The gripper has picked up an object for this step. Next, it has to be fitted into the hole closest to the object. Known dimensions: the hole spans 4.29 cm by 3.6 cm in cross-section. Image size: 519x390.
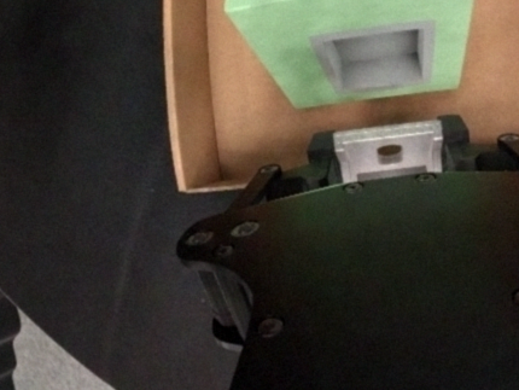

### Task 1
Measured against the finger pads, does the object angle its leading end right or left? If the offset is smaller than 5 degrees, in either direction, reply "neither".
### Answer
neither
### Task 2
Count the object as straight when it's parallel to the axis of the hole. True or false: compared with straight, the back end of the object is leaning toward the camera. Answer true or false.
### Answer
true
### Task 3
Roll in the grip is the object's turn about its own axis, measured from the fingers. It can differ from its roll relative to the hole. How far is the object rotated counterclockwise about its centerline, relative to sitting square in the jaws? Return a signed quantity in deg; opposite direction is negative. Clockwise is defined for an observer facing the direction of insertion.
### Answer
-1.5
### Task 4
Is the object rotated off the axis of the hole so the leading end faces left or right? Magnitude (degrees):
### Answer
Left, 0.9 degrees
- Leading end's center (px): (388, 142)
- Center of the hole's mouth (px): (378, 63)
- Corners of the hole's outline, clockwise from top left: (321, 41), (423, 28), (423, 81), (342, 91)
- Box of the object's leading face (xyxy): [374, 123, 399, 157]
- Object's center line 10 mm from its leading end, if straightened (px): (391, 168)
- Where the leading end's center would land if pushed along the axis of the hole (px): (379, 63)
